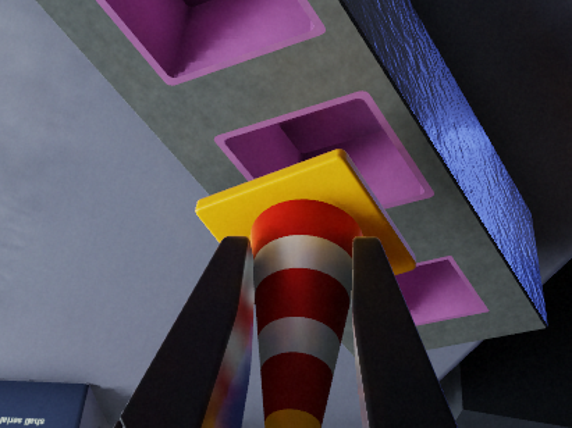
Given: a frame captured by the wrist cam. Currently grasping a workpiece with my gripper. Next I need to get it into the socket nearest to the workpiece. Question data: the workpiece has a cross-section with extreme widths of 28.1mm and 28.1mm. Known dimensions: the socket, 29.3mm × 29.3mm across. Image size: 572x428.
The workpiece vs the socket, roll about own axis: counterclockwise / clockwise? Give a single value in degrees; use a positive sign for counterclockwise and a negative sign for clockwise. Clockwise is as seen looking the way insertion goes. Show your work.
Across its leading end, its midline runs from (237, 252) to (382, 204)
Matched to the socket, that would run from (236, 251) to (383, 205)
So it's rolled about 1° counterclockwise
Answer: 1

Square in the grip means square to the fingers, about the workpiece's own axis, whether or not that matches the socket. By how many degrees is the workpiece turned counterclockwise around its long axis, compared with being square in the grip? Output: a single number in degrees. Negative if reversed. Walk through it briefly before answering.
Across its leading end, its midline runs from (237, 252) to (382, 204)
Square in the fingers, that would run from (226, 228) to (390, 229)
So it's rolled about 25° counterclockwise
Answer: 25

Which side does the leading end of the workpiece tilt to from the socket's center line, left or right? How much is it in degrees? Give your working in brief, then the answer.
Leading end at (307, 229)
30 mm back along its center line: (295, 383)
If it were straight, that would be at (294, 399)
The difference has a component of 0.6 px right
At about 6.96 px/mm, that's 0.6 / 6.96 = 0.1 mm
Its rear end leans asin(0.1 / 30) = 0° that way
Answer: 0°

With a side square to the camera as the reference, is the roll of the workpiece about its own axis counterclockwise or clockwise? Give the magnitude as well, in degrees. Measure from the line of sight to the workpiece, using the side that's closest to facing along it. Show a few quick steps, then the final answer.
Across its leading end, its midline runs from (237, 252) to (382, 204)
Square to the camera, that would run from (225, 222) to (390, 236)
So it's rolled about 32° counterclockwise
Answer: counterclockwise, 32°

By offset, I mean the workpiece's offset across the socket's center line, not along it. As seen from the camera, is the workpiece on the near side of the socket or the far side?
near

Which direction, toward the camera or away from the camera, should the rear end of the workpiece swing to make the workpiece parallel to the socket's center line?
away

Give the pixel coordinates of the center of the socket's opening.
(325, 167)

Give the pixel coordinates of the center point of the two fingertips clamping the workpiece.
(296, 254)

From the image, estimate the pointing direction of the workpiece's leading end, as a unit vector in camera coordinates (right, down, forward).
[0.09, -0.55, 0.83]

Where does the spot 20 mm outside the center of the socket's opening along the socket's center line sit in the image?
(320, 255)

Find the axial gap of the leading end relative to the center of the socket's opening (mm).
20.2 mm

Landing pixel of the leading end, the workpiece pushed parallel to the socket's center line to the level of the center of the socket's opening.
(314, 140)

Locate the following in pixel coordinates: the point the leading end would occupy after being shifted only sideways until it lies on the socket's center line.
(319, 256)
